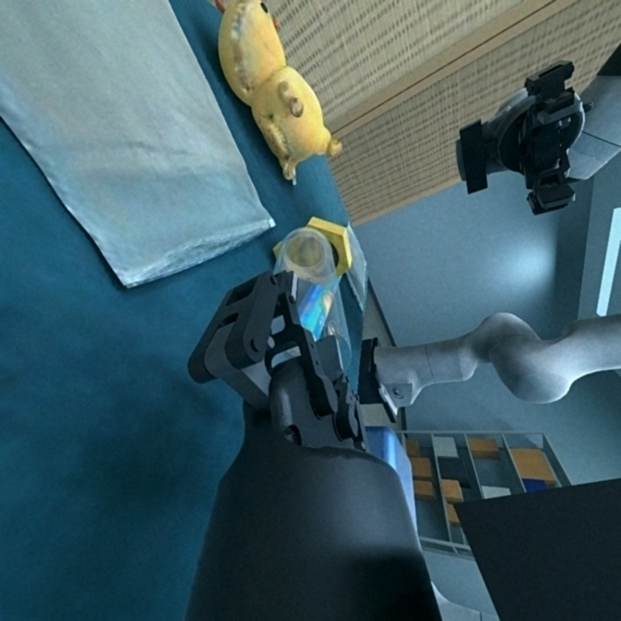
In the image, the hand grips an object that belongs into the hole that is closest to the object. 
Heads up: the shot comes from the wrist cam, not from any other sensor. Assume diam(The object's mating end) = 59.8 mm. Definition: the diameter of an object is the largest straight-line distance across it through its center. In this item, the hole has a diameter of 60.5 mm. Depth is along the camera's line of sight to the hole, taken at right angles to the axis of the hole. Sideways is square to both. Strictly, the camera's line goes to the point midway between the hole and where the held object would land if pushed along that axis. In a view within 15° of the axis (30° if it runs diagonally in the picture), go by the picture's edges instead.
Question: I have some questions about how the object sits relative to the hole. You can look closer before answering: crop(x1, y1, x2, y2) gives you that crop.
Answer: crop(220, 170, 420, 370)
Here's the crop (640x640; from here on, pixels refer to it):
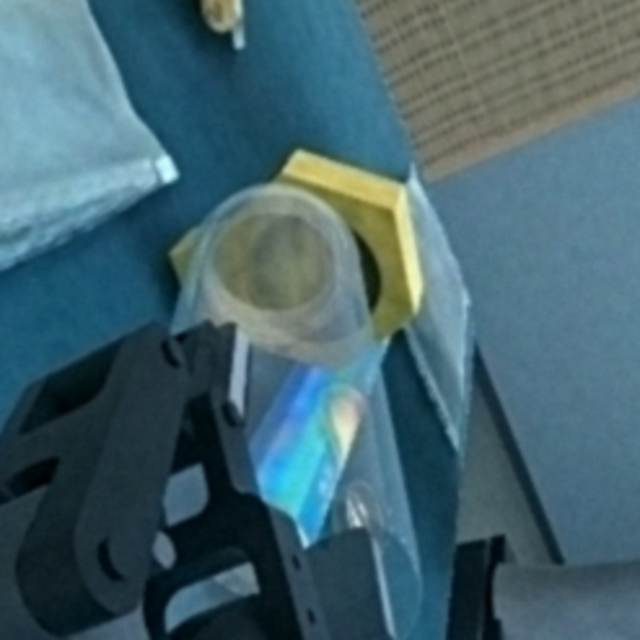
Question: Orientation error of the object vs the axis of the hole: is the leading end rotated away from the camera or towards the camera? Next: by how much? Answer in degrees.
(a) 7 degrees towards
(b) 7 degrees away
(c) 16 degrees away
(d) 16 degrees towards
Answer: b
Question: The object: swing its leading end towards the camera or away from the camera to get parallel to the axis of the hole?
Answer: towards
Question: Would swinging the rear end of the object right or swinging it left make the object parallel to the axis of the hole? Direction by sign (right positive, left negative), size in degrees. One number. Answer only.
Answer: -12
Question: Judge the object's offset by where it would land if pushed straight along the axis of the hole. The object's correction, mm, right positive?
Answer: 19.6 mm
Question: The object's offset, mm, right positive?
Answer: -19.6 mm
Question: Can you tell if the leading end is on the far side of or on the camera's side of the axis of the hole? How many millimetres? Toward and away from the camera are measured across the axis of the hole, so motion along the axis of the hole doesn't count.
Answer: camera's side, 6.8 mm
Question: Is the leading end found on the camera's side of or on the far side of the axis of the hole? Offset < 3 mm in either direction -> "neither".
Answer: camera's side
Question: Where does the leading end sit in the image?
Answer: (275, 252)
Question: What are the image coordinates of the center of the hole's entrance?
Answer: (311, 281)
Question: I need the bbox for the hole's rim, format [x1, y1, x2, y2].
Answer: [244, 213, 380, 342]
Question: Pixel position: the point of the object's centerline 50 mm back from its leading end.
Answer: (273, 305)
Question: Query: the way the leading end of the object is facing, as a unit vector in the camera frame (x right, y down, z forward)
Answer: [-0.01, -0.61, 0.79]
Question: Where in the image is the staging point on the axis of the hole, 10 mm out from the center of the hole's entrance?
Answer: (306, 291)
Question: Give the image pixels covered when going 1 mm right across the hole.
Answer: 2.3
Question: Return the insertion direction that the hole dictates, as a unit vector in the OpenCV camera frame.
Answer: [0.23, -0.60, 0.76]
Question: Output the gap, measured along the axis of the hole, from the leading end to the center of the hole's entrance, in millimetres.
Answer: 6.8 mm
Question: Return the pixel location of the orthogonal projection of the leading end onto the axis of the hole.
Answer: (308, 288)
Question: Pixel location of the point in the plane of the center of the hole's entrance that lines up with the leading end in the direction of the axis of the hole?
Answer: (279, 245)
